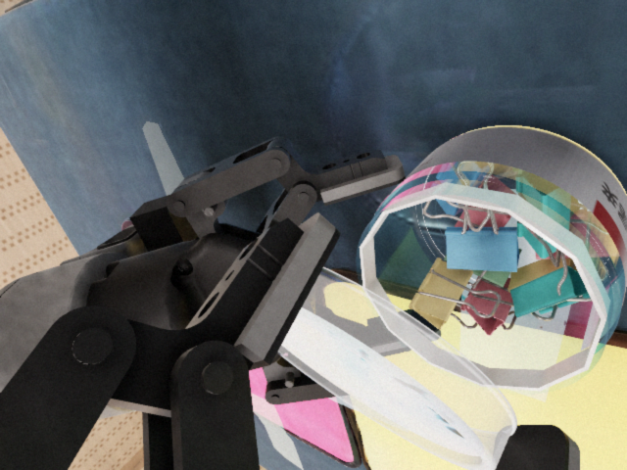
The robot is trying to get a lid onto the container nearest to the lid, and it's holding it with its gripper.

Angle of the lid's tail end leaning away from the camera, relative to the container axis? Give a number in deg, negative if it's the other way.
20
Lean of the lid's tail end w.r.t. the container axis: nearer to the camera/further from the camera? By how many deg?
Further, 20°
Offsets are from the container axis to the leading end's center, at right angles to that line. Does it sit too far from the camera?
No.
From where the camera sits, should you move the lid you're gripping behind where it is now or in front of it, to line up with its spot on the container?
Behind
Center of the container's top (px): x=462, y=302
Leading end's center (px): x=361, y=343
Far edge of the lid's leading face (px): x=351, y=368
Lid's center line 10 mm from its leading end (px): x=346, y=369
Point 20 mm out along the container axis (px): x=443, y=335
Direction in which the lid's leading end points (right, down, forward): [0.55, -0.75, 0.37]
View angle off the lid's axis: 77°
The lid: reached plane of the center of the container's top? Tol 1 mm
No
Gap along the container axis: 44.6 mm
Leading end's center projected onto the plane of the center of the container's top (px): x=415, y=269
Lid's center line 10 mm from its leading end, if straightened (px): x=345, y=364
